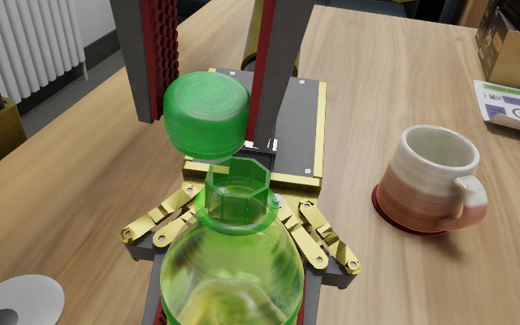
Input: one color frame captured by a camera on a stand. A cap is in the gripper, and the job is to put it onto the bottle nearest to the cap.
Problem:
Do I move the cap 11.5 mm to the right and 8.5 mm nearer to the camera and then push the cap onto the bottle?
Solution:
Not yet. Swing the cap's top 3° to the left and 10° further from the camera, pivoting on its bottom. Then make that move, and push it straight on.
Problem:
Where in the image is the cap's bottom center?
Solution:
(207,132)
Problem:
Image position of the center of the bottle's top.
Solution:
(238,175)
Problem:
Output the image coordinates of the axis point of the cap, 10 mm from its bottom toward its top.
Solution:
(208,110)
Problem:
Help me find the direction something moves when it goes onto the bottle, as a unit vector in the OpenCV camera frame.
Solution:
[-0.07, 0.79, 0.61]
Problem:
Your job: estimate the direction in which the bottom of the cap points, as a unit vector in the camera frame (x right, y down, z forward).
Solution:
[-0.14, 0.68, 0.72]
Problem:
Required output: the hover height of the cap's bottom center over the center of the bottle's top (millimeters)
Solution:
13.0
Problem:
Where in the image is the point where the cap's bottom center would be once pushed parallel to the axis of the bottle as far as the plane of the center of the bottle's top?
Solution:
(207,161)
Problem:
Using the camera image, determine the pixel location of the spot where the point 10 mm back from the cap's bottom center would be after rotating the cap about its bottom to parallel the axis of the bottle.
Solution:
(207,107)
